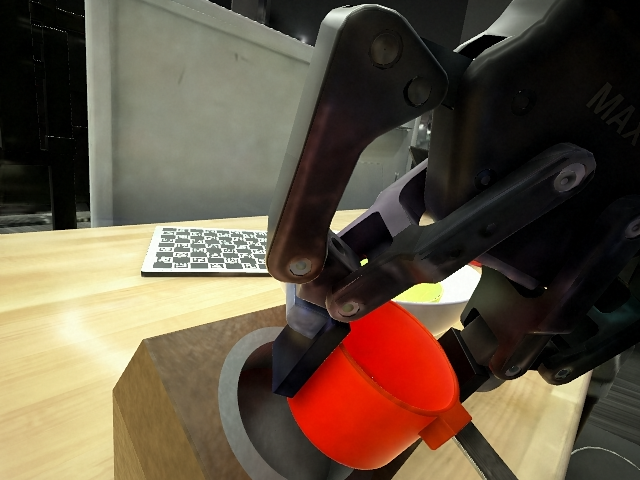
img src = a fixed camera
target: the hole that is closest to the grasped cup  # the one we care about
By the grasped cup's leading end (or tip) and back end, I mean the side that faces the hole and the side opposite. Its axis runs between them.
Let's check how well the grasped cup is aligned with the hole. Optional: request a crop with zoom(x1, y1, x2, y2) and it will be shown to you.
zoom(130, 150, 460, 480)
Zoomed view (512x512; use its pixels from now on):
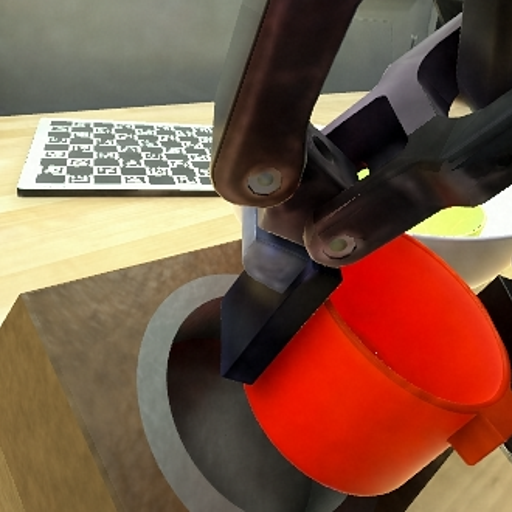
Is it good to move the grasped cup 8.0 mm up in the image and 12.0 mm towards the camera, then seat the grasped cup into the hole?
No. Swing the grasped cup's back end 5° down in the image, pivoting on its leading end. Then make that move, and push it straight in.
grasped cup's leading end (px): (327, 391)
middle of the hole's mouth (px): (271, 393)
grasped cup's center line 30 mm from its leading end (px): (397, 314)
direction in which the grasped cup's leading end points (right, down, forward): [-0.50, 0.76, 0.41]
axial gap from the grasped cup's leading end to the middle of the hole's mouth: 3.6 mm
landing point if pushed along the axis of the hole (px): (318, 398)
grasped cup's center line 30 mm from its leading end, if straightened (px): (406, 324)
